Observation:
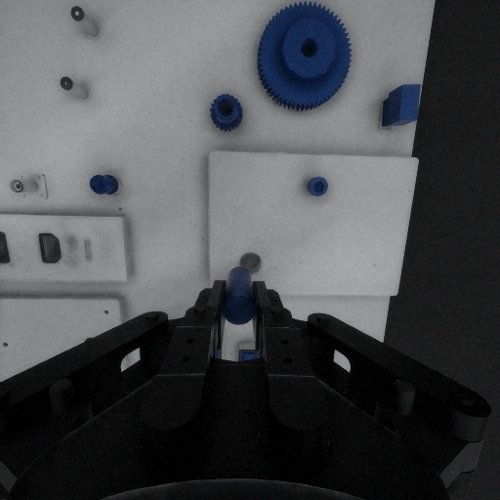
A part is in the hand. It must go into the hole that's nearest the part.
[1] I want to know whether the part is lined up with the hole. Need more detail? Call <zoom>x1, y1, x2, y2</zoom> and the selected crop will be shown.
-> <zoom>180, 250, 280, 350</zoom>
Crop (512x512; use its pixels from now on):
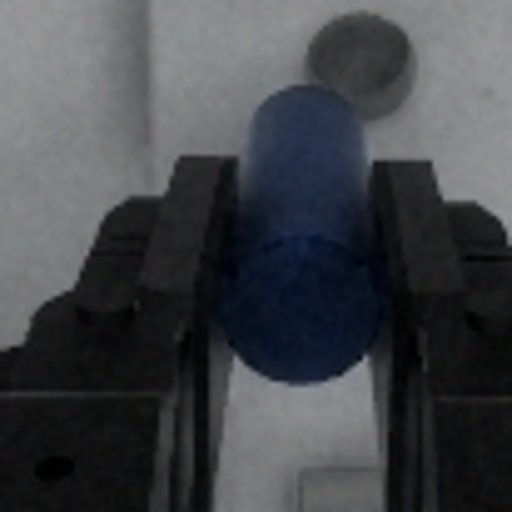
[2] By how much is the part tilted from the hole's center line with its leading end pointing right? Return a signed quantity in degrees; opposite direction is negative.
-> 1
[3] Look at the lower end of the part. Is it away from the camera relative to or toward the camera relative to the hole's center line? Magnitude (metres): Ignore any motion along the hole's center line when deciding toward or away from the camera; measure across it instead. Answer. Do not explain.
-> away, 0.0032 m
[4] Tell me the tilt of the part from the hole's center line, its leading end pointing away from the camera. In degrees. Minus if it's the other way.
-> -1
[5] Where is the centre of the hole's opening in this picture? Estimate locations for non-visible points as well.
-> (361, 68)
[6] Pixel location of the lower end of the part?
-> (306, 141)
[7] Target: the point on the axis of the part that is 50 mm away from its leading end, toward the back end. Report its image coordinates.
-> (302, 312)
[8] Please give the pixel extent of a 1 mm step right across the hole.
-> 6.7
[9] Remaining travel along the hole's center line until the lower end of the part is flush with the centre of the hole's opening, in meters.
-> Can't tell exactly from this far: roughly 0.0190 to 0.0410 m. A closer look would settle it.
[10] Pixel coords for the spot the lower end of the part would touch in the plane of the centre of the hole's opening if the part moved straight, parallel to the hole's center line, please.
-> (305, 93)
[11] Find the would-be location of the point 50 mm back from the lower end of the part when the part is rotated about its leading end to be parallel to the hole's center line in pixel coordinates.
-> (306, 304)
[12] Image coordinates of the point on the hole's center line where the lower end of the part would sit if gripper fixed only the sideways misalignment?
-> (367, 113)
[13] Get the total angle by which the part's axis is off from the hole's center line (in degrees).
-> 1°
